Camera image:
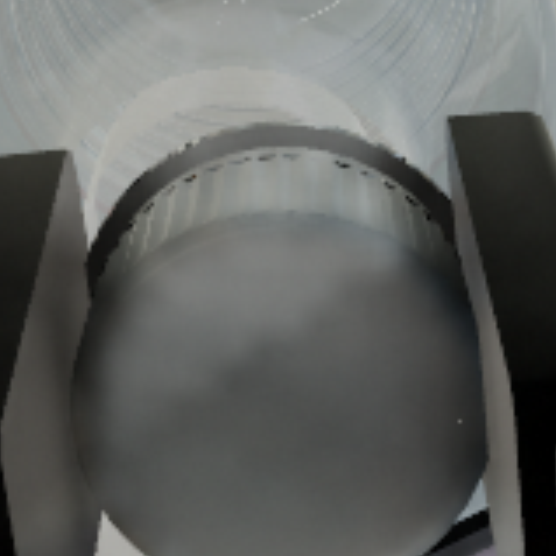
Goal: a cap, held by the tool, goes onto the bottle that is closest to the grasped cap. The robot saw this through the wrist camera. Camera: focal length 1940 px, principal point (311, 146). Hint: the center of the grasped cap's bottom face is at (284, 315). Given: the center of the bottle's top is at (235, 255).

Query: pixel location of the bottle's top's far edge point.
(235, 403)

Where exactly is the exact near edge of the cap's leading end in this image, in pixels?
(285, 118)

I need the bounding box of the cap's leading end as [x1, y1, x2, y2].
[79, 119, 486, 499]

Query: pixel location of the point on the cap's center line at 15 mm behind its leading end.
(283, 410)

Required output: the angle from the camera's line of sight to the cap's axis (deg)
22.0°

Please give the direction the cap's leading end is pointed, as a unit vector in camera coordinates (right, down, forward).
[-0.01, -0.29, 0.96]

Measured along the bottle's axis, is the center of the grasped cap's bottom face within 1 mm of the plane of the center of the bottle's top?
No

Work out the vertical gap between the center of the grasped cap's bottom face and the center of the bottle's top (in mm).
6.9 mm

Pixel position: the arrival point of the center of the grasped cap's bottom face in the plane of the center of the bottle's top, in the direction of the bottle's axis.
(282, 280)

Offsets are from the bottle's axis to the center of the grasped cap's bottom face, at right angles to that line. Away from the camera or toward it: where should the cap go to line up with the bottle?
Toward it

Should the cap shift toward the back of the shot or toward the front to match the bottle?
Toward the front
